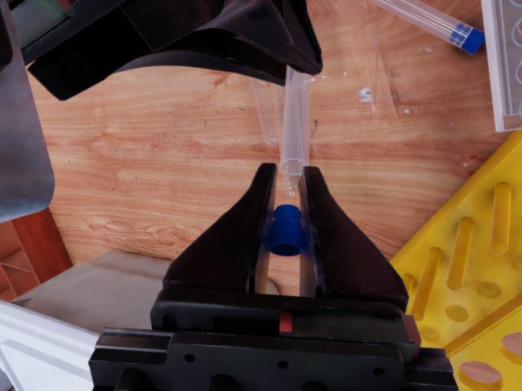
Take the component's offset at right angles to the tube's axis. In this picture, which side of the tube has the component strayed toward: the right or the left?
It has strayed toward the left.
